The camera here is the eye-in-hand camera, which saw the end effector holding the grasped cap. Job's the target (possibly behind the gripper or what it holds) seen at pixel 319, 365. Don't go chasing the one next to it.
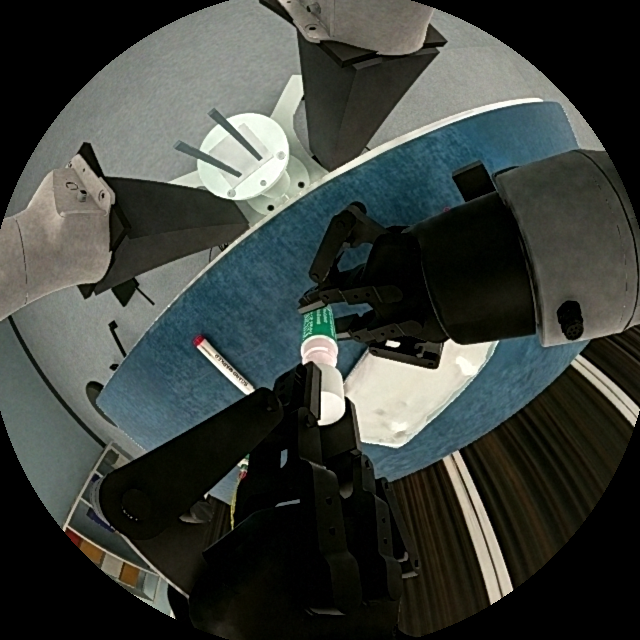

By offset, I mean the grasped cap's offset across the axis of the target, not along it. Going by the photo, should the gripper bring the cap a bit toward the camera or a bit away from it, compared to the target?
A bit toward the camera, 2.1 mm.

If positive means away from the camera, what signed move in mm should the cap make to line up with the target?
-2.1 mm
